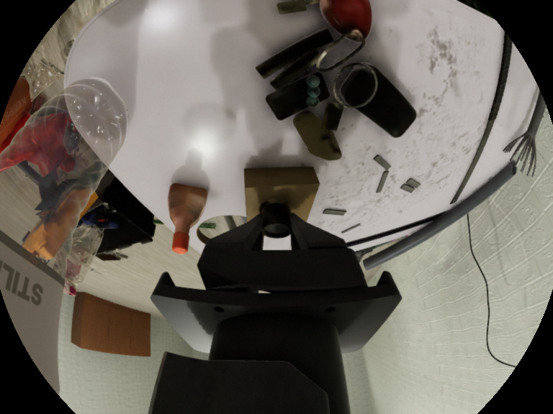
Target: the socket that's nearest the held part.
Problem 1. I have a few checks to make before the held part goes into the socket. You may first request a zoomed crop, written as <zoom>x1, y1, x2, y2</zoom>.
<zoom>230, 180, 330, 280</zoom>
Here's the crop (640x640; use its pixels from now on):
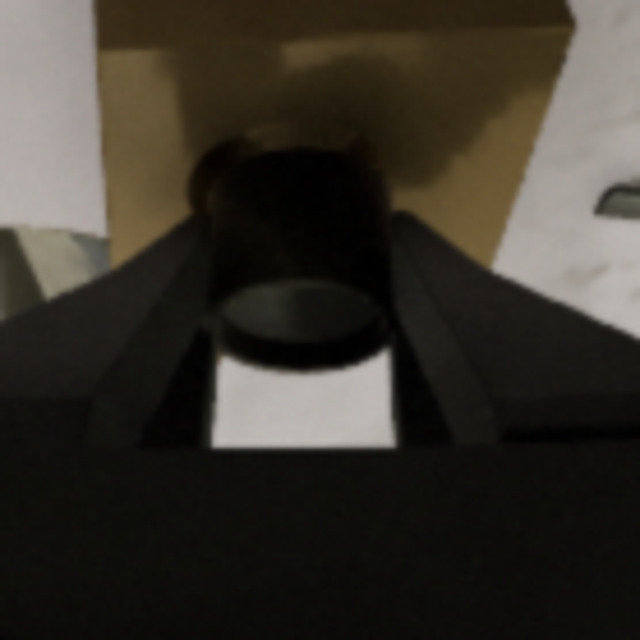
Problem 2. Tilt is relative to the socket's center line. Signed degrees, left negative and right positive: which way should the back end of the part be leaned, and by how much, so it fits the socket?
+8°
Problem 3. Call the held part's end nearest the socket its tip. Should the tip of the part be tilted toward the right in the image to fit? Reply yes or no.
no
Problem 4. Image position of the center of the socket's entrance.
(286, 185)
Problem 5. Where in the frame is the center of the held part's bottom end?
(301, 201)
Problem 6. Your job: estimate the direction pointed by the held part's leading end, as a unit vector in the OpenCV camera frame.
[0.00, -0.81, 0.59]
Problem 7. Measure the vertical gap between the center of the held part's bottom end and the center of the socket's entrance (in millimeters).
2.5
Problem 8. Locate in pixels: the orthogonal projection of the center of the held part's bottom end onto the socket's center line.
(288, 200)
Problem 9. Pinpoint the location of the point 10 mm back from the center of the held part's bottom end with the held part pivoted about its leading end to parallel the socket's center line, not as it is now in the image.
(311, 265)
